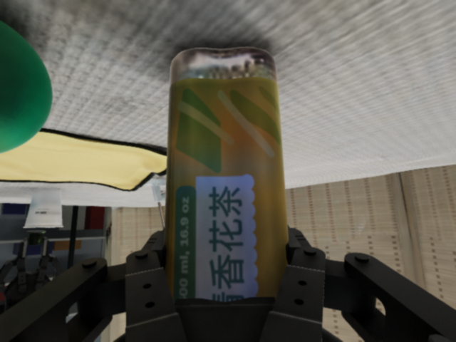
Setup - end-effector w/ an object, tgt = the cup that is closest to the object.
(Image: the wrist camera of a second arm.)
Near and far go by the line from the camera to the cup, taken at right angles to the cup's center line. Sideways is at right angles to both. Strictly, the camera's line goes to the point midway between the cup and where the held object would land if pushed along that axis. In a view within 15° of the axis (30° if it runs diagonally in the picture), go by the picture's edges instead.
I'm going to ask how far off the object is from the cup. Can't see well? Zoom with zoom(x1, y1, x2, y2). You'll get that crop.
zoom(10, 190, 110, 290)
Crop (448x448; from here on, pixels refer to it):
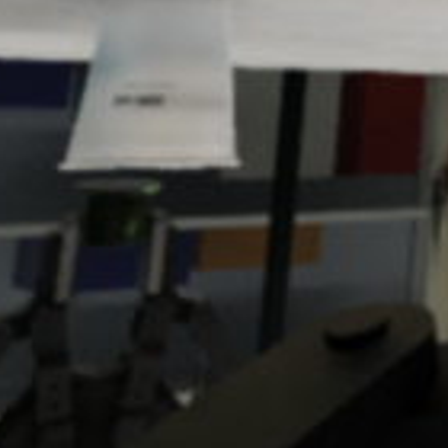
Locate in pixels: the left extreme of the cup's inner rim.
x=66, y=167
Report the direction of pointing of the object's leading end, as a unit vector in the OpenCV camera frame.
[0.08, -0.99, 0.07]
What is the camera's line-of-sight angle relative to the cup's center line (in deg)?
89
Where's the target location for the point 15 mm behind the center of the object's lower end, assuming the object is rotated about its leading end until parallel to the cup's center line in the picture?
x=114, y=215
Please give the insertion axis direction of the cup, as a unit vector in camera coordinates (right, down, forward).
[-0.02, -0.98, 0.20]
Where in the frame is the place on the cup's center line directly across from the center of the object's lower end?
x=150, y=183
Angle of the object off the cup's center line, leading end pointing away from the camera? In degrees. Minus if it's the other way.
-10
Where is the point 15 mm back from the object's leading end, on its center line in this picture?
x=114, y=215
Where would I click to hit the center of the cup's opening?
x=152, y=166
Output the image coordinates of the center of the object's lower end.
x=118, y=184
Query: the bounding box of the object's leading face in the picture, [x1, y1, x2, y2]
[75, 178, 160, 190]
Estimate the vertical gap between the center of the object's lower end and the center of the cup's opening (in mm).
8.4
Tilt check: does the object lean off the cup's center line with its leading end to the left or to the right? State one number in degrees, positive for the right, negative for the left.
1
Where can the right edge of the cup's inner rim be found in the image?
x=234, y=164
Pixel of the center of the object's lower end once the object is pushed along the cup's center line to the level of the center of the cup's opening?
x=120, y=166
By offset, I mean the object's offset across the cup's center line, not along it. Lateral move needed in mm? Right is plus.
12.9 mm
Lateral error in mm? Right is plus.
-12.9 mm
